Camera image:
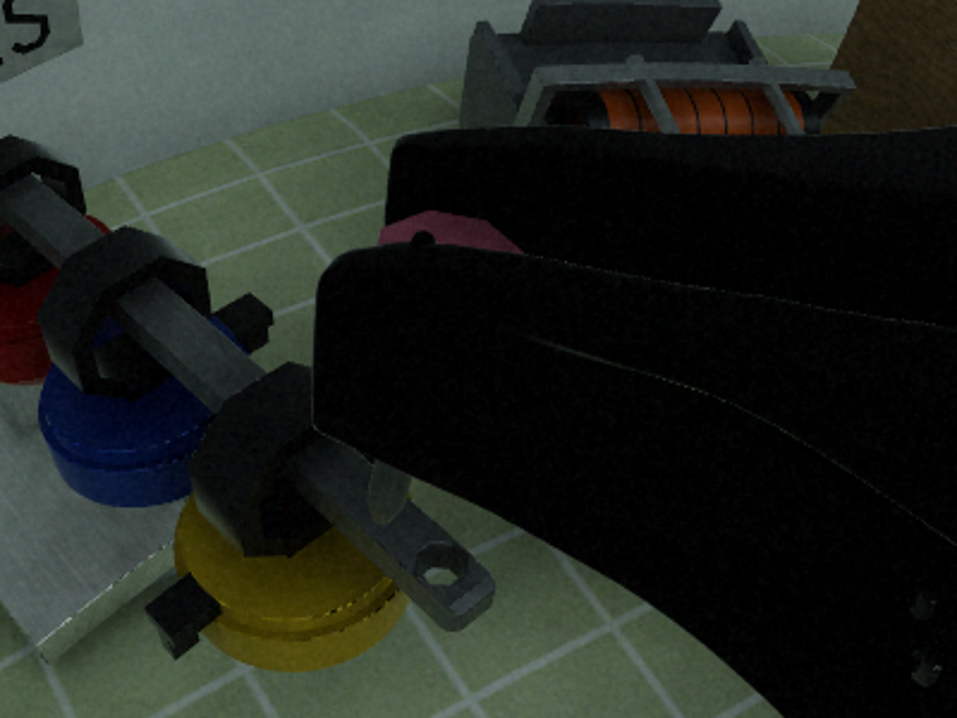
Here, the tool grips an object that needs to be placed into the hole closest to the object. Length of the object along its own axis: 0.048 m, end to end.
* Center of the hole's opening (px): x=441, y=563
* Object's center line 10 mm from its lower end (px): x=391, y=476
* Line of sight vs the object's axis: 35°
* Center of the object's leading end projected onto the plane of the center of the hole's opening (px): x=380, y=555

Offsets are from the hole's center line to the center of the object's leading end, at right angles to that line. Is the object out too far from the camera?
Yes

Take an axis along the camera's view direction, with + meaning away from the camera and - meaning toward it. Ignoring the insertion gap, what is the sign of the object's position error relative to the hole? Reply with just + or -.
+

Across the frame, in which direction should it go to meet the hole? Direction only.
right

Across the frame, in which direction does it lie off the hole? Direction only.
left

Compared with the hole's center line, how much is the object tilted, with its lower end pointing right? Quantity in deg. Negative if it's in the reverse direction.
-7

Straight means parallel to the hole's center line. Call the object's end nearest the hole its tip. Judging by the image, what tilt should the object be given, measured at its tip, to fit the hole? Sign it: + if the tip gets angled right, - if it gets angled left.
7°
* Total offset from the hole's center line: 8.9 mm
